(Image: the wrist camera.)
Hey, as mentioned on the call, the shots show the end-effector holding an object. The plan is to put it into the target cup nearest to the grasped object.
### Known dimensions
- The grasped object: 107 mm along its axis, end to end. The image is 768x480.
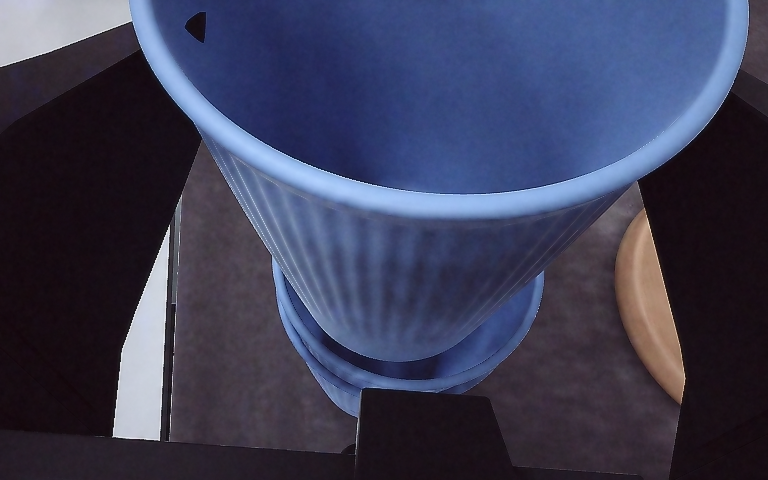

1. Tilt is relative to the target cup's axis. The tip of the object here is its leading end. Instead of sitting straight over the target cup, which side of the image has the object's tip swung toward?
Right

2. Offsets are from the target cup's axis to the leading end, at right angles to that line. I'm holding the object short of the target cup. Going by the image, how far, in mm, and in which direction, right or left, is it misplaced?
3 mm, left

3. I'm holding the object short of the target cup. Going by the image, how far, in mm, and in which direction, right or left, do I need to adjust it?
3 mm, right

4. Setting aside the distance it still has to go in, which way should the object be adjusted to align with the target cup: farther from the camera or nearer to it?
Farther

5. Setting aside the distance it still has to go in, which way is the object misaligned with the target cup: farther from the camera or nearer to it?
Nearer

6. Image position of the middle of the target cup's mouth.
x=411, y=251

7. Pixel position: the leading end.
x=396, y=268

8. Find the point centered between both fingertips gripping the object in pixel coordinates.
x=422, y=31

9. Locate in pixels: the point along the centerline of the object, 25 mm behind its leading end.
x=402, y=228

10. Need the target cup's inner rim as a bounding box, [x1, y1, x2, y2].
[281, 145, 535, 379]

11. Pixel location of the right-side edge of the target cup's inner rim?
x=535, y=290

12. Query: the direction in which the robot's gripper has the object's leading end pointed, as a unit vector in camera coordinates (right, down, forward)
[-0.04, 0.45, 0.89]

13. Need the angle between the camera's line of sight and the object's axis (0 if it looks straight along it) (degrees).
24

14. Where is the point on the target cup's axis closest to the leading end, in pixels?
x=413, y=245

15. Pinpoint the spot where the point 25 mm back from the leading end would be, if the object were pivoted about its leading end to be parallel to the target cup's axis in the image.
x=407, y=229
